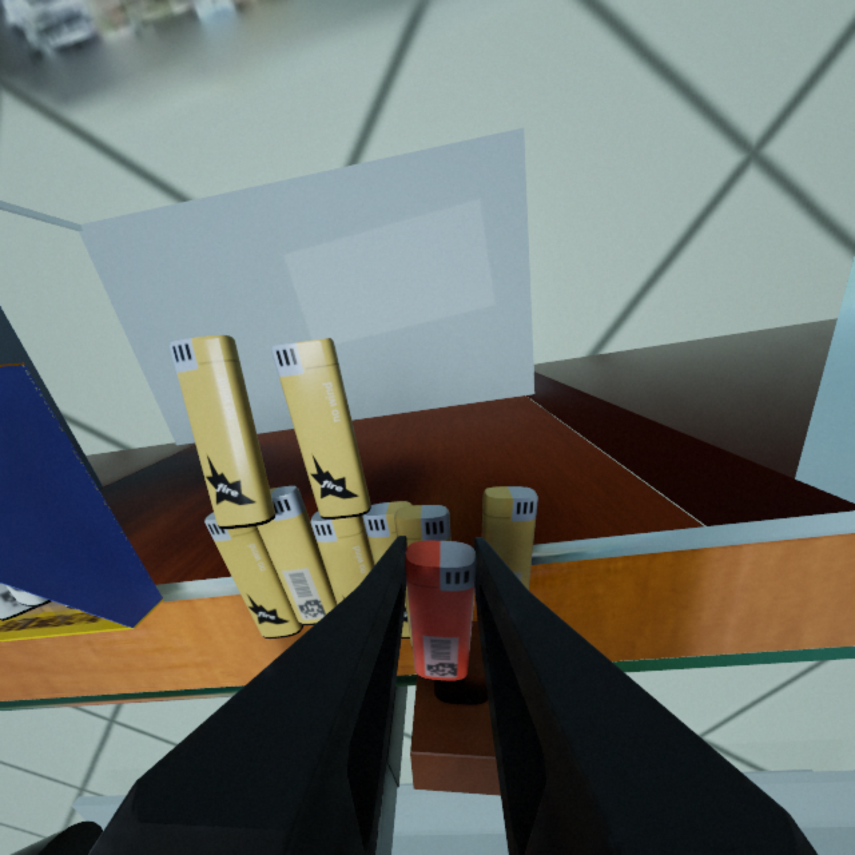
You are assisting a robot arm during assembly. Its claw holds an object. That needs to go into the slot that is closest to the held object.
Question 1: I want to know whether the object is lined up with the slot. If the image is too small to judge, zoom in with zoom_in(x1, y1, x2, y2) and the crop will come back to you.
zoom_in(330, 480, 600, 750)
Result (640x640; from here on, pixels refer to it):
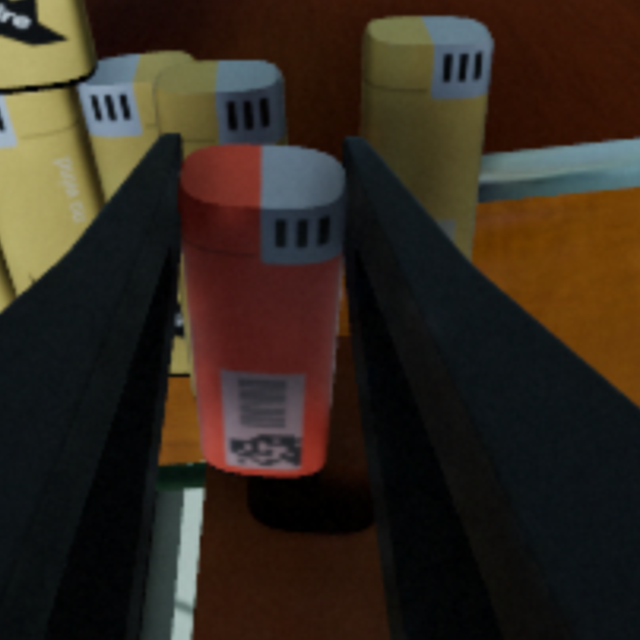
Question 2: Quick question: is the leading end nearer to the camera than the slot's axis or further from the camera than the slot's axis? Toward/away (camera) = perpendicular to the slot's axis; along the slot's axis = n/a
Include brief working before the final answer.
Leading end at x=263, y=444, slot at x=312, y=495
Gap along the axis ≈ 10.0 mm
Pushed straight in, it lands at x=264, y=478
Its miss has a component of 15.5 px further from the camera
Scale that way ≈ 5.76 px/mm
Offset = 15.5 / 5.76 = 2.7 mm
Answer: further
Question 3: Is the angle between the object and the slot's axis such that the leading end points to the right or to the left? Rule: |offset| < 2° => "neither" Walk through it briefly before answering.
Leading end at x=263, y=444
50 mm back along its center line: x=262, y=299
If it were straight, that would be at x=256, y=250
The difference has a component of 6.7 px to the right
At about 5.87 px/mm, that's 6.7 / 5.87 = 1.1 mm
Its rear end leans asin(1.1 / 50) = 1° that way, so its leading end points to the left
Answer: neither
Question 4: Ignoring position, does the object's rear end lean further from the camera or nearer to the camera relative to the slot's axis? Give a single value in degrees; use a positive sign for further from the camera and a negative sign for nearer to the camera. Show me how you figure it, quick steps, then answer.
If it were straight, the object would be seen about 32° from end-on
It's seen about 22° from end-on
Its rear end leans 32 - 22 = 10° nearer to the camera, so its leading end points further from the camera
Answer: -10
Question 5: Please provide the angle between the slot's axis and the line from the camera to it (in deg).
30°
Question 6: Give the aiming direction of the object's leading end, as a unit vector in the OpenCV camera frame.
[0.03, 0.88, 0.48]
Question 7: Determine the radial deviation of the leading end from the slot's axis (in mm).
9.8 mm
